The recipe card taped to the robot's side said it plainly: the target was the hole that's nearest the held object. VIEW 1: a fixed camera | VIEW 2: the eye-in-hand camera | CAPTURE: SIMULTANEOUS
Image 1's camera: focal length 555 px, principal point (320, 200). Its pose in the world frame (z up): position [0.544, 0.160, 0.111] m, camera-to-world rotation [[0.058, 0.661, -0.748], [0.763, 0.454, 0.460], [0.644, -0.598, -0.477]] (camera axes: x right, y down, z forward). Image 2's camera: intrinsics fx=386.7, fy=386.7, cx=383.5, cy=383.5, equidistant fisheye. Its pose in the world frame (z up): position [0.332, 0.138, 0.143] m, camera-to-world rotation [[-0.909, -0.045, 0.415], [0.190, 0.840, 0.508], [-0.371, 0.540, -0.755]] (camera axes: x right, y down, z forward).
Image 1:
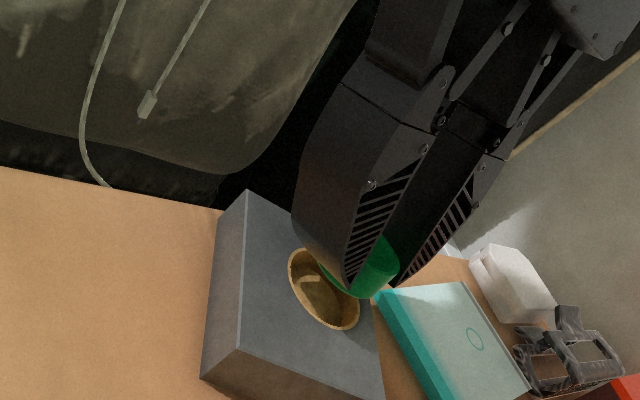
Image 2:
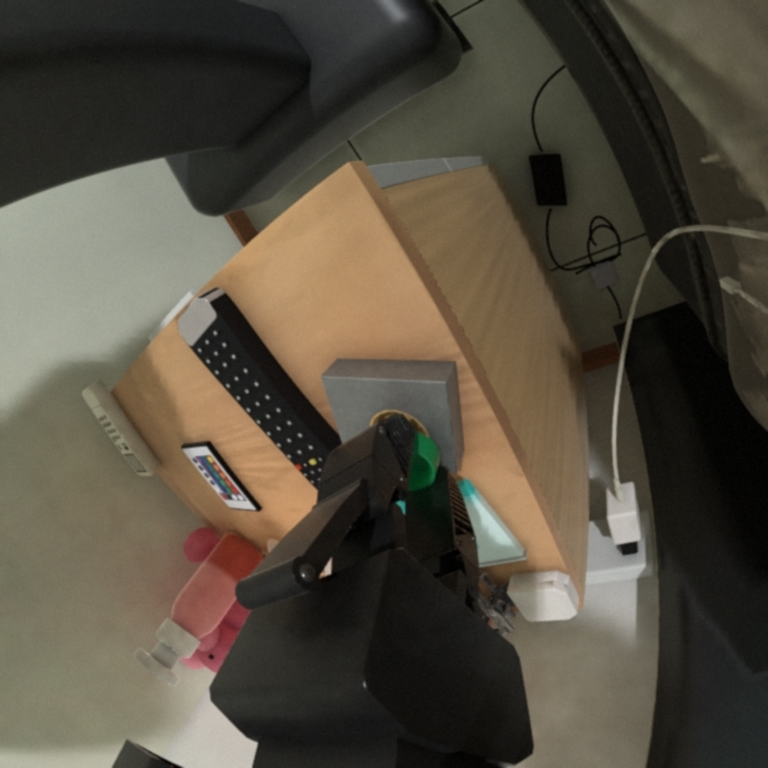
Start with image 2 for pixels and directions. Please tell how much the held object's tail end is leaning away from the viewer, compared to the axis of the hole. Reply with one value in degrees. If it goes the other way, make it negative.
-5
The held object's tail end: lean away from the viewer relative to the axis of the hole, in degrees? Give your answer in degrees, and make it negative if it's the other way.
-5
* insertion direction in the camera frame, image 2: [0.37, -0.54, 0.76]
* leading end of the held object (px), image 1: (343, 268)
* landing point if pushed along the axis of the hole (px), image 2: (415, 445)
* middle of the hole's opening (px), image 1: (325, 287)
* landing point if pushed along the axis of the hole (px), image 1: (335, 275)
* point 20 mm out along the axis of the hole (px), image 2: (385, 460)
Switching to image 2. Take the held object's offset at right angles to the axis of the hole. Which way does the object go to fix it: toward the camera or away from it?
Toward the camera, 1.2 mm.
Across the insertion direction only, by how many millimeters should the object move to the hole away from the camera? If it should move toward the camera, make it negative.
-1.2 mm
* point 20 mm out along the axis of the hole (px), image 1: (361, 257)
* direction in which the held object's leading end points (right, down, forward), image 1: [-0.60, 0.68, 0.42]
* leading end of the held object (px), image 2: (413, 451)
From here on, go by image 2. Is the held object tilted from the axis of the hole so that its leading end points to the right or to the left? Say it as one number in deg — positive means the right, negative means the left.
-4
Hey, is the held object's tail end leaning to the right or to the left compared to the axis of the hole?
right
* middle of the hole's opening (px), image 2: (399, 435)
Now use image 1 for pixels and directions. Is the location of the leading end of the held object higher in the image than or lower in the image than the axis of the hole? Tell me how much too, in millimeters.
higher, 0.9 mm
